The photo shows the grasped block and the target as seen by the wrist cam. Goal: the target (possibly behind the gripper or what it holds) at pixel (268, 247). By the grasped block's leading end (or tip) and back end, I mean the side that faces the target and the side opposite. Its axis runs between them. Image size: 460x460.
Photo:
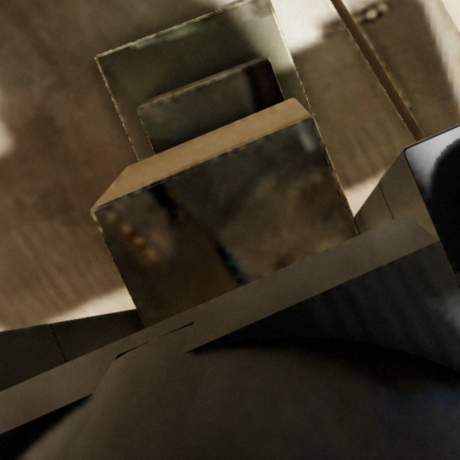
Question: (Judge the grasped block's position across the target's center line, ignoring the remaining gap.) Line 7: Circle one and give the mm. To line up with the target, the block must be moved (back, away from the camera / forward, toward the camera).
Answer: Back, away from the camera, 2.5 mm
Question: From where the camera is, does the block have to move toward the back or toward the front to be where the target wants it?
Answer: back
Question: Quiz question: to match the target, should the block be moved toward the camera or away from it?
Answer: Away from it
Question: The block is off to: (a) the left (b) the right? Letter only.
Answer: a
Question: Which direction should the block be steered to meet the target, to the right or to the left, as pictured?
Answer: It should be steered to the right.
